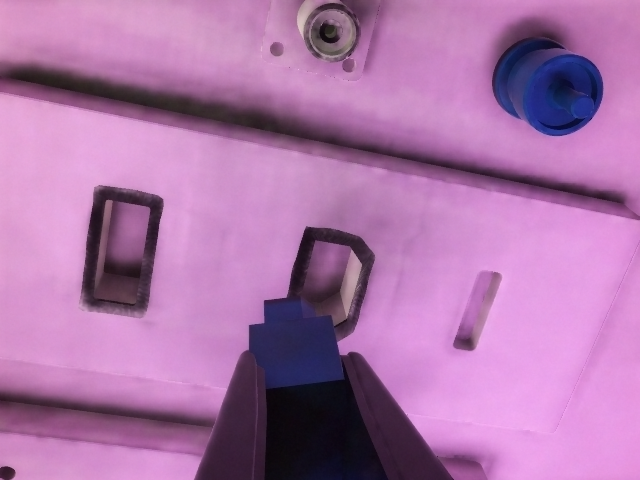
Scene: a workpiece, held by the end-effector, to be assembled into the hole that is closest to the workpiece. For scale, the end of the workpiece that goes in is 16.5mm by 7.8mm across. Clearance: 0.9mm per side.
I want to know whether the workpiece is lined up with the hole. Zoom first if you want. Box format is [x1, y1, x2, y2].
[90, 120, 450, 480]
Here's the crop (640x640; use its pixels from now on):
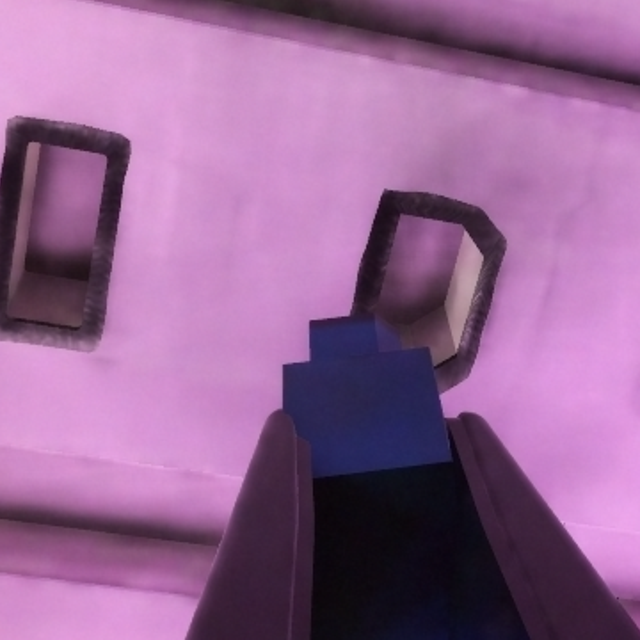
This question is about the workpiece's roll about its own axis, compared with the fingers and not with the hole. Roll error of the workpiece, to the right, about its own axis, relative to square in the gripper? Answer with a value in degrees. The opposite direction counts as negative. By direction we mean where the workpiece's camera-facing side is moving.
-9
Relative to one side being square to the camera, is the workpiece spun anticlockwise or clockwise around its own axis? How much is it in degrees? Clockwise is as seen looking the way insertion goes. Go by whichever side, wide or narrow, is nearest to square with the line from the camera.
Anticlockwise, 1°
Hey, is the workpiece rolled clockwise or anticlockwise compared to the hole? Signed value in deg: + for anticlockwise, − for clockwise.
18
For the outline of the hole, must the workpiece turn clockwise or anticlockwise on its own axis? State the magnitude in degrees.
Clockwise, 18°
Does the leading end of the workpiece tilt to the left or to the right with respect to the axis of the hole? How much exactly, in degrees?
0°
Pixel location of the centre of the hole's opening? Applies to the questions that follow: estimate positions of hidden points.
[425, 301]
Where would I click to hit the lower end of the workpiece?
[362, 394]
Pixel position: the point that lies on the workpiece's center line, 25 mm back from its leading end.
[380, 577]
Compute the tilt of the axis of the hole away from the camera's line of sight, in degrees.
29°
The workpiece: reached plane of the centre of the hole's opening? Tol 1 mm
No
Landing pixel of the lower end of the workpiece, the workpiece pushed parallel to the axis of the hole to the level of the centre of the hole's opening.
[352, 312]
